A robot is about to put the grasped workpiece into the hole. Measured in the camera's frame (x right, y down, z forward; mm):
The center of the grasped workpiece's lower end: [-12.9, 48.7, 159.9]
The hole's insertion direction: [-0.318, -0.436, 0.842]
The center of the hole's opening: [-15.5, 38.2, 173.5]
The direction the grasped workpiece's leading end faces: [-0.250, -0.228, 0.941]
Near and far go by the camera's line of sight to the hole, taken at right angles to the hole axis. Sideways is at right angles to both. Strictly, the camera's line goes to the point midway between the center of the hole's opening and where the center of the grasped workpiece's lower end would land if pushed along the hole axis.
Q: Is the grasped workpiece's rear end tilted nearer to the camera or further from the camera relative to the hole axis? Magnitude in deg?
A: Nearer, 14°
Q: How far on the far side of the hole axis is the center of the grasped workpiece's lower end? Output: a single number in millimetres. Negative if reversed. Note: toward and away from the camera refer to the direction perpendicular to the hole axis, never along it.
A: 2.3
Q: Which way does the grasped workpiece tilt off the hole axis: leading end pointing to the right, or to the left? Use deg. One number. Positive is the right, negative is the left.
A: 0
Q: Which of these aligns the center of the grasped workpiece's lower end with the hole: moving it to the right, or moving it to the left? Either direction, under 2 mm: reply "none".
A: Right
